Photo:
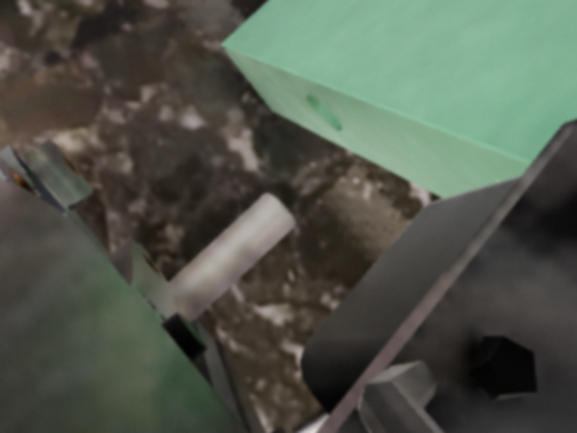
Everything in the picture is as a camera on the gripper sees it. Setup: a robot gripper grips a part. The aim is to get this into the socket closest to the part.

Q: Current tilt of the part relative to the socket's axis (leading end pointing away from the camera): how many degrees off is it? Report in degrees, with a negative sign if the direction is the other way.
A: 2
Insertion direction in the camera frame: [0.73, -0.68, 0.09]
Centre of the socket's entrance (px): (324, 112)
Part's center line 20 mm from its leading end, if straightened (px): (221, 265)
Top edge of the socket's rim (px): (306, 95)
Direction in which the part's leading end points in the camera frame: [0.75, -0.66, 0.12]
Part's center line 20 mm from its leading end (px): (220, 264)
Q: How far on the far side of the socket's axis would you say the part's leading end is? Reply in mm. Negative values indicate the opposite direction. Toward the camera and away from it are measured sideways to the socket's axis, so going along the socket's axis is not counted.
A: 9.5
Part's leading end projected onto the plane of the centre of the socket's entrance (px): (345, 146)
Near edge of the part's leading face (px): (285, 205)
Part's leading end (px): (282, 207)
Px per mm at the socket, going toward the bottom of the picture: 4.4
